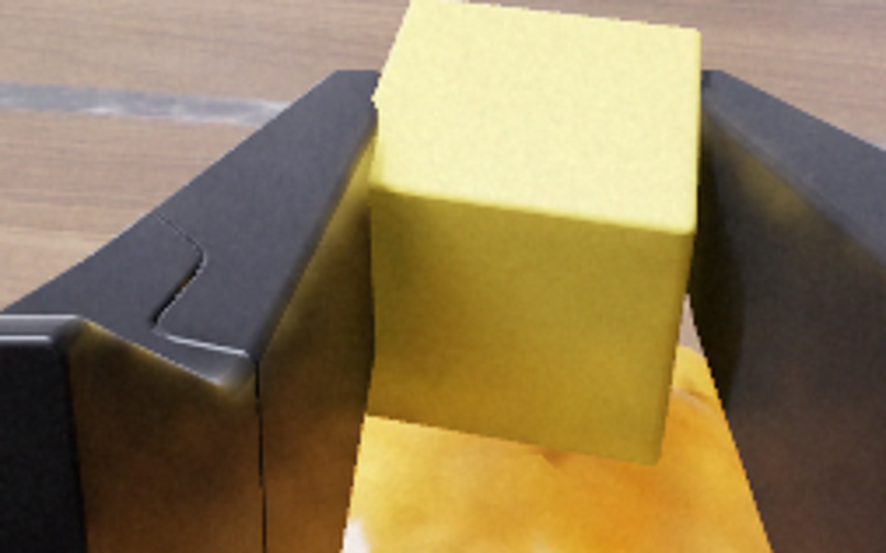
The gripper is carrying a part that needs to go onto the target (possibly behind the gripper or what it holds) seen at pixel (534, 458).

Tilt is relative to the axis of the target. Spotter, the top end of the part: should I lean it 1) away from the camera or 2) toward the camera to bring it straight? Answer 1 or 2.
1
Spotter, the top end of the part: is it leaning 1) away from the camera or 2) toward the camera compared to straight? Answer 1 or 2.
2
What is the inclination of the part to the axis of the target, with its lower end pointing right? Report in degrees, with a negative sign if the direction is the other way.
-1
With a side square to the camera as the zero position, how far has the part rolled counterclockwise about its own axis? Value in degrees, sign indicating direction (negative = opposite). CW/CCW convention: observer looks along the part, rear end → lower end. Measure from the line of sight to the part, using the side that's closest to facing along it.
-5
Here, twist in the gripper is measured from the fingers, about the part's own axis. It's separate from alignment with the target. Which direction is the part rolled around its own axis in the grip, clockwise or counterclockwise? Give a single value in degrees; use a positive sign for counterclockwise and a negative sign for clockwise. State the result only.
-12
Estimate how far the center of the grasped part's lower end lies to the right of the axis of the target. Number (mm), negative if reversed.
-1.7
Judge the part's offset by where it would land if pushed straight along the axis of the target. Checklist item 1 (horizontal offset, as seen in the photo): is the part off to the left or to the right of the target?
Left
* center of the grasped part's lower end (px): [521, 326]
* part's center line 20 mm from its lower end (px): [533, 143]
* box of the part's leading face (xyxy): [346, 210, 671, 471]
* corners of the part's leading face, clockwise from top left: [410, 210], [671, 249], [659, 471], [346, 416]
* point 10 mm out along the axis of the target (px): [539, 361]
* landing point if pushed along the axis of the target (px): [516, 433]
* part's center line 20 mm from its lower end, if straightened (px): [530, 117]
